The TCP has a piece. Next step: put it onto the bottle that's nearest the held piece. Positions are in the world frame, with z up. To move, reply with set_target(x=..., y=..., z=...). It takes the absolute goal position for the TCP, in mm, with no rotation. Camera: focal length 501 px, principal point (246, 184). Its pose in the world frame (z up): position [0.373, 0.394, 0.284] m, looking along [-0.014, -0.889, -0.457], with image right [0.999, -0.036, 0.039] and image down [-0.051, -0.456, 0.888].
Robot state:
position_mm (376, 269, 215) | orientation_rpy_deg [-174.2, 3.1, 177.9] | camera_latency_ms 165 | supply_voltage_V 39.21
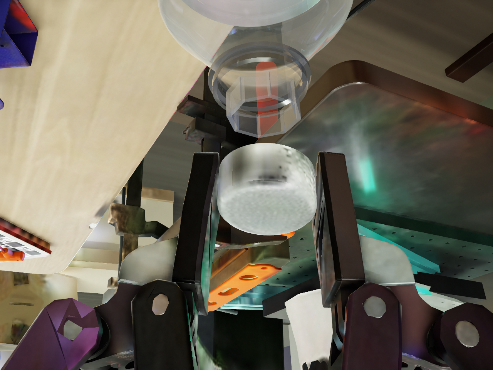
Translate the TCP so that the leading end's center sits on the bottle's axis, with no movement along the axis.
set_target(x=376, y=269, z=215)
